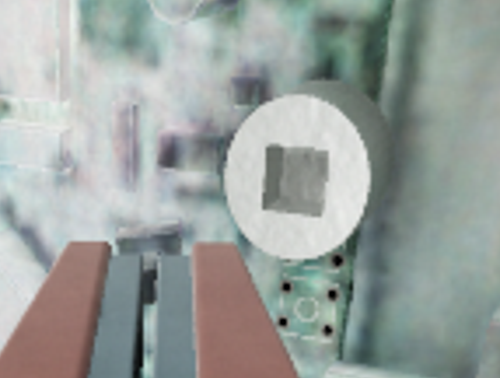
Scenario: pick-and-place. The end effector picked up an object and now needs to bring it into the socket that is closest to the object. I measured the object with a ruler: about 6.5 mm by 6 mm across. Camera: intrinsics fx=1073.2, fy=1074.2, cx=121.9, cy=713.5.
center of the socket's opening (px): (294, 181)
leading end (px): (152, 251)
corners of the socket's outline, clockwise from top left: (266, 143), (330, 150), (322, 218), (261, 209)
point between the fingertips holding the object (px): (149, 364)
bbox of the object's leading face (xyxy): [116, 218, 187, 282]
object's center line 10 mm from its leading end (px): (150, 285)
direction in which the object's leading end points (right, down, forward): [0.04, -0.64, 0.77]
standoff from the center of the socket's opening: 24.8 mm
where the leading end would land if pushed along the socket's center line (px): (242, 191)
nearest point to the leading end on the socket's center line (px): (211, 241)
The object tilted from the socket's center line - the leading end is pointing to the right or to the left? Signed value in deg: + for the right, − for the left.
-23.6
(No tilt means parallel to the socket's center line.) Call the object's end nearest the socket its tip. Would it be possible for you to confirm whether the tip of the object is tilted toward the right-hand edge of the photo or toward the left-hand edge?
It is tilted toward the left-hand edge.
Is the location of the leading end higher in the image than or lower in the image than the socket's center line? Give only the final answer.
lower
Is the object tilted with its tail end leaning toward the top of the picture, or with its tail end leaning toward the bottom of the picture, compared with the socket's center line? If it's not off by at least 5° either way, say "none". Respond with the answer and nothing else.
none
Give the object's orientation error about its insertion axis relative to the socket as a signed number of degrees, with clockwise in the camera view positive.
-7.8°
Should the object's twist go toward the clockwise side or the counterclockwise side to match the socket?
clockwise
